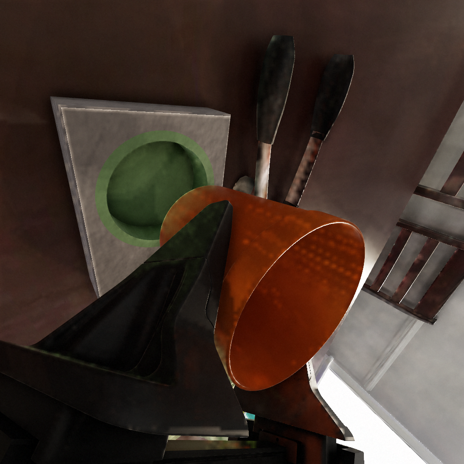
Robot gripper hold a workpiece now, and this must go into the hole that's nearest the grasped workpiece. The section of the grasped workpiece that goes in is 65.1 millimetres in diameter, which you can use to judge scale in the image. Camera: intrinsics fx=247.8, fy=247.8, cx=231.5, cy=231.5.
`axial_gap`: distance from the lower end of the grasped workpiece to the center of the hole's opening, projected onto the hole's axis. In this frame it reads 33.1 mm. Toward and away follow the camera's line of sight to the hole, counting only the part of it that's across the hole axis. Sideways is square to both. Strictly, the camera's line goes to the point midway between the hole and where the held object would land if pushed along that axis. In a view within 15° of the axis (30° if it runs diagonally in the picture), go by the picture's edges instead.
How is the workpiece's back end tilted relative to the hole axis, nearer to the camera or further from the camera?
Nearer
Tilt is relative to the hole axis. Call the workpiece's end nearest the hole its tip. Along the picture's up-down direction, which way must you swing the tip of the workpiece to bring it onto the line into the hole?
Upward
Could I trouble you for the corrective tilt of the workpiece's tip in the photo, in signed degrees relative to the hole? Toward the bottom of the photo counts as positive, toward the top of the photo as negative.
-3°
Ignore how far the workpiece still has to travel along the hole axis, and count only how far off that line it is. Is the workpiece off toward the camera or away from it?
away
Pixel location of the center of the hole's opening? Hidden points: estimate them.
(163, 195)
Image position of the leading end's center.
(205, 231)
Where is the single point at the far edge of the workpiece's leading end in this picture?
(230, 254)
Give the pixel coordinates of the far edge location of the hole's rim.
(192, 221)
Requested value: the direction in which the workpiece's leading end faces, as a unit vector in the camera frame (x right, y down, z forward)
[-0.56, -0.37, 0.74]
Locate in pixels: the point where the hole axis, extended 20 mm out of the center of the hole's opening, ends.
(176, 207)
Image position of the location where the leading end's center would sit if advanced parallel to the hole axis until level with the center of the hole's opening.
(181, 210)
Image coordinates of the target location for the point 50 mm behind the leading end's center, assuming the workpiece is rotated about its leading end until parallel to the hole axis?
(256, 277)
